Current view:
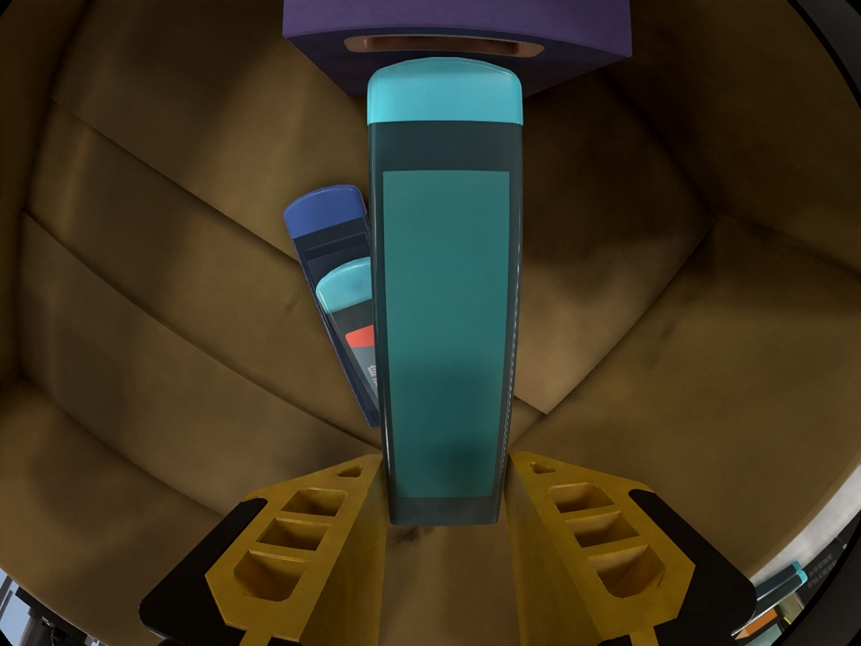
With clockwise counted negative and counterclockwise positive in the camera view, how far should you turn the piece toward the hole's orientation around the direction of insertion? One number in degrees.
-4°
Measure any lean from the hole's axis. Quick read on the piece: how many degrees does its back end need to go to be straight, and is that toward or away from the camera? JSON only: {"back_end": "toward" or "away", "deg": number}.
{"back_end": "away", "deg": 10}
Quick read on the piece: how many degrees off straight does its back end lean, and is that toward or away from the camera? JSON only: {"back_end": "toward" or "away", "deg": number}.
{"back_end": "toward", "deg": 10}
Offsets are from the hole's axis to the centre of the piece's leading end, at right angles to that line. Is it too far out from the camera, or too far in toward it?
Too far out from the camera, 2.6 mm.
